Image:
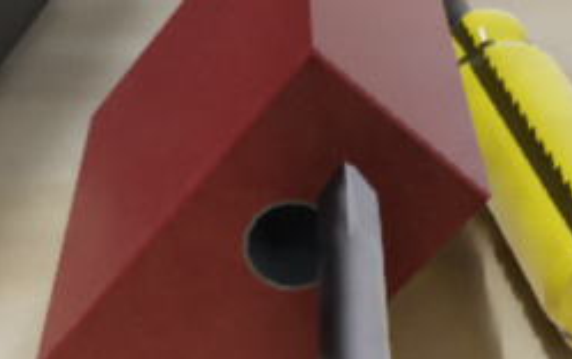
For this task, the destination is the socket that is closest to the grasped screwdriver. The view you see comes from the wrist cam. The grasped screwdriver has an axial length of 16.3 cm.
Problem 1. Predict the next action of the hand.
Tilt the grasped screwdriver's back end 4° closer to the camera, pivoting on its leading end. Move the grasped screwdriver 4.7 mm left and 11.9 mm farther from the camera. Then guide it straight in.

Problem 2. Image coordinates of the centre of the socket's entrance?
[292, 246]

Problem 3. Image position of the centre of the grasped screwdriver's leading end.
[346, 165]

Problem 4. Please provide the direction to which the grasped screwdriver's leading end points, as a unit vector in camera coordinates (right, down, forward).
[-0.01, -0.68, 0.74]

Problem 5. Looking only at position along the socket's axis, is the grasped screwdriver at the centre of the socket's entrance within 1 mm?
No

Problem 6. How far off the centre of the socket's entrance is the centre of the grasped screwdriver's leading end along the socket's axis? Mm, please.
10.5 mm

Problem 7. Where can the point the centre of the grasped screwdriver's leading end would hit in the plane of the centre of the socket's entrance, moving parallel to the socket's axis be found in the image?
[341, 111]
